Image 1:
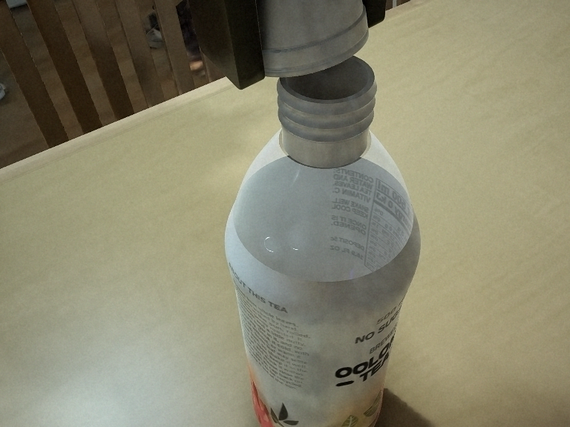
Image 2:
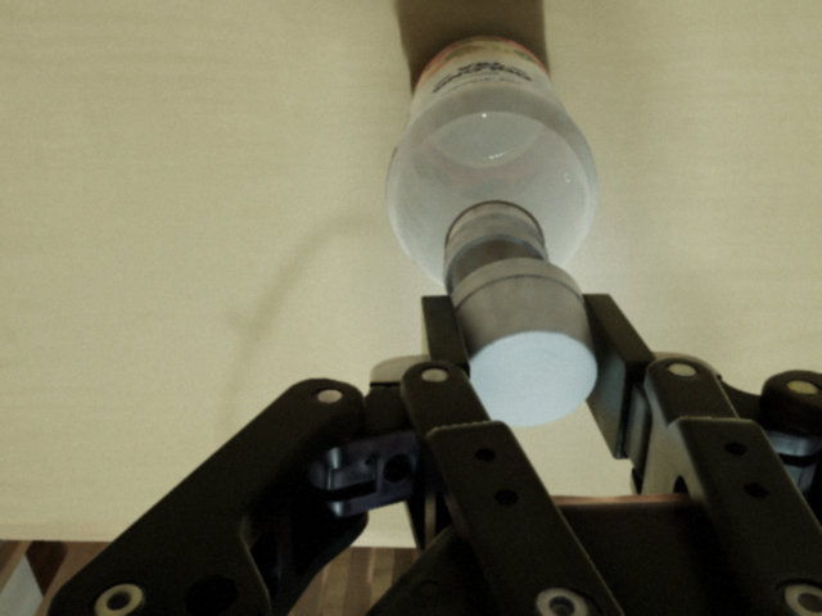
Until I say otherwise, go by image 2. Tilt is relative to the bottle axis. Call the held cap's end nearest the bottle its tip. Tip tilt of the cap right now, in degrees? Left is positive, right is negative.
+4°

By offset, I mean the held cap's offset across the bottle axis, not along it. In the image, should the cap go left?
Yes

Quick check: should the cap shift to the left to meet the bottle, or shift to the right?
It should shift to the left.

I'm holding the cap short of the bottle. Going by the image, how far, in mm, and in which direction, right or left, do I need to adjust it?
3 mm, left

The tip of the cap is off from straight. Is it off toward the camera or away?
toward

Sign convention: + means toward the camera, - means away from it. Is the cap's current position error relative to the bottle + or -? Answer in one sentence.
The error is -.

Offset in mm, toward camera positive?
-5 mm

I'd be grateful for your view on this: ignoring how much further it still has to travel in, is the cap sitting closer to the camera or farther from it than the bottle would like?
farther
